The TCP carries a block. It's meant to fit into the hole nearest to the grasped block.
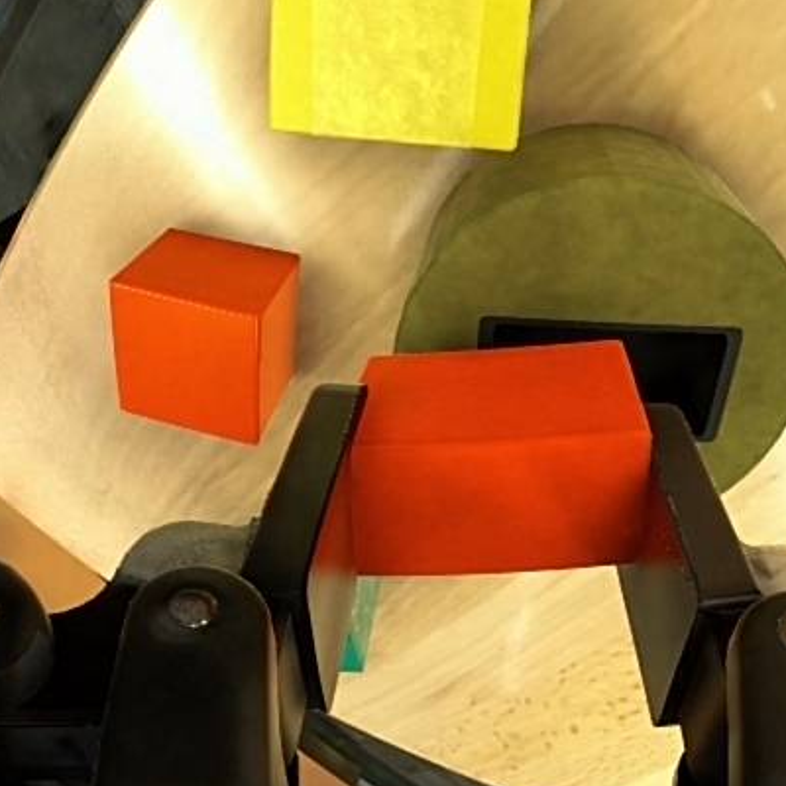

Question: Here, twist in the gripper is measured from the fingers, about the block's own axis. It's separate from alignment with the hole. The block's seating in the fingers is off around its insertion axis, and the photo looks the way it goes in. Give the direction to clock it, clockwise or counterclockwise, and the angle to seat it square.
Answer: clockwise, 9°
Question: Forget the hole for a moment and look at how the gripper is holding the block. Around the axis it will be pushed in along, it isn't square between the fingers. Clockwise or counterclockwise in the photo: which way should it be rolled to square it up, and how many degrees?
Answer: clockwise, 9 degrees
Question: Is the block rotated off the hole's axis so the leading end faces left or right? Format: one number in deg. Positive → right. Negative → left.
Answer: -1
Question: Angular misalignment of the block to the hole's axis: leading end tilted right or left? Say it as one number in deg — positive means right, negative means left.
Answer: -1
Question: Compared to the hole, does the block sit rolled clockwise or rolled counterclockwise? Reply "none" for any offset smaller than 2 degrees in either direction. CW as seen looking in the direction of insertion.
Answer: Counterclockwise
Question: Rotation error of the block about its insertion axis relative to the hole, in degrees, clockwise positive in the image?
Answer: -8
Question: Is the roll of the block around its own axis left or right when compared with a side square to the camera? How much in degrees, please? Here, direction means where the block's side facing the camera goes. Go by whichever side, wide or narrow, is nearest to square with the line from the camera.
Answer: Left, 6 degrees
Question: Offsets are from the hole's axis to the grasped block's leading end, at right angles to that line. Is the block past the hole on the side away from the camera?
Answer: No
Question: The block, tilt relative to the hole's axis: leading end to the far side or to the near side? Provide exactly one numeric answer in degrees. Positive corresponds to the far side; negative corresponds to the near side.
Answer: 3
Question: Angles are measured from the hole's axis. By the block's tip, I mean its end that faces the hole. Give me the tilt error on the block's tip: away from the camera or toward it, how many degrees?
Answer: Away from the camera, 3°
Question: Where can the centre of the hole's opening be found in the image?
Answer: [606, 384]
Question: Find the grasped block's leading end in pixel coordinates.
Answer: [498, 401]
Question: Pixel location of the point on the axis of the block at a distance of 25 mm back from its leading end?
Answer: [495, 508]
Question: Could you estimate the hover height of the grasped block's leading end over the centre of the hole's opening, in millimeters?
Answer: 12 mm
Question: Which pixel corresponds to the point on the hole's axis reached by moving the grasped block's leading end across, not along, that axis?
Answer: [614, 425]
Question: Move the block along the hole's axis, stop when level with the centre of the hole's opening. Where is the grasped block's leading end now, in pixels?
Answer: [500, 361]
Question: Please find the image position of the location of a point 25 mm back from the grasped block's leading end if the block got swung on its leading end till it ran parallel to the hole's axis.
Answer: [492, 515]
